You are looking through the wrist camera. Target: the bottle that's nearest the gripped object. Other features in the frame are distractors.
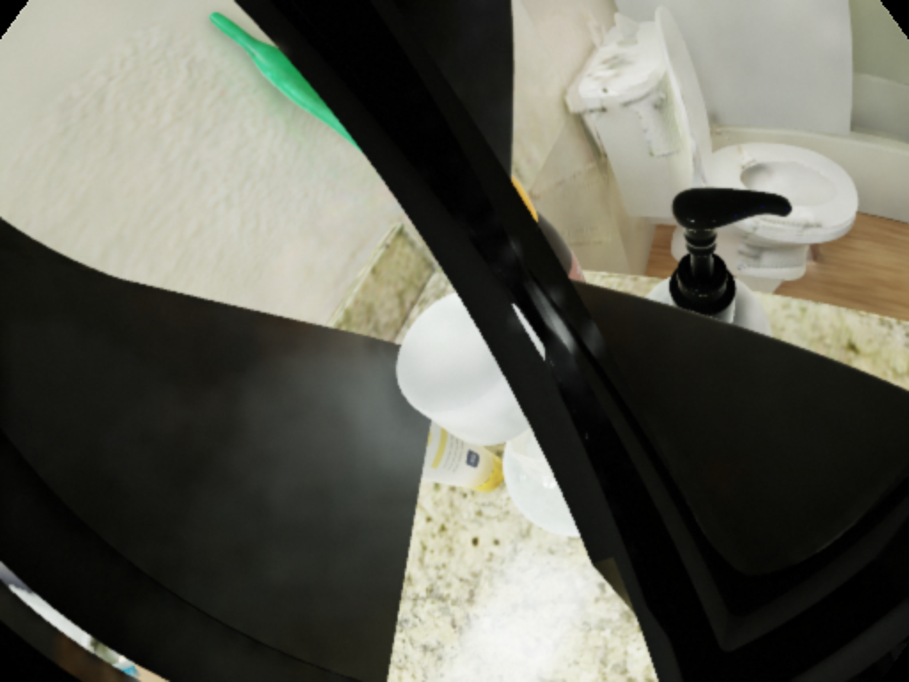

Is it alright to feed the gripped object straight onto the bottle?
Yes. It's lined up and straight, so slide it straight on.

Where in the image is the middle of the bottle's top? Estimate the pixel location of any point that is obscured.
[537, 426]

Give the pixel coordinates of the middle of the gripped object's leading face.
[494, 385]

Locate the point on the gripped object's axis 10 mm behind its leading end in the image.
[473, 365]

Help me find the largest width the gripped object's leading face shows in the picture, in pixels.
126

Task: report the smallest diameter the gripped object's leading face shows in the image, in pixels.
101

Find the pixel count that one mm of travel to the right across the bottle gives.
3.2

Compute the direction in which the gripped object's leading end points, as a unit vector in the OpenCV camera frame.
[0.50, 0.51, 0.70]

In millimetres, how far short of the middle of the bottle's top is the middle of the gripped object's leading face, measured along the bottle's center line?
31.0 mm

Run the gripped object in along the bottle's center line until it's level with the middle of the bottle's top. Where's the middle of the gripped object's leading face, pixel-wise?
[538, 427]
